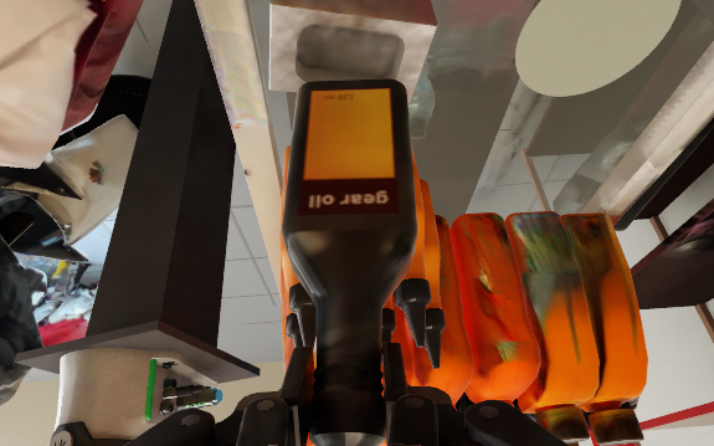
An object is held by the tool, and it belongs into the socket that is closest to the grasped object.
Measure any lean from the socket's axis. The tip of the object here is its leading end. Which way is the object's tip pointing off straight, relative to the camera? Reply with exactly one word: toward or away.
away
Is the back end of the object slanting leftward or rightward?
It slants leftward.
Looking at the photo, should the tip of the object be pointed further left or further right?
It should be pointed further left.
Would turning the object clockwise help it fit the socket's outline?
Yes.
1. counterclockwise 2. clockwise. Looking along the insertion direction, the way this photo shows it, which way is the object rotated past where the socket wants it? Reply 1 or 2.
1
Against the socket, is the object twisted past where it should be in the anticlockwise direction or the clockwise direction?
anticlockwise
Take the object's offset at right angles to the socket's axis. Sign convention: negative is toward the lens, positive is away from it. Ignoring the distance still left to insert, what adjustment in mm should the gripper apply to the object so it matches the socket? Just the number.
-10.5
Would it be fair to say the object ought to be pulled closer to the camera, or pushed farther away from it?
pulled
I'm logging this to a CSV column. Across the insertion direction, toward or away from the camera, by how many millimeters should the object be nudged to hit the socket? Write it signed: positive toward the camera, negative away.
10.5
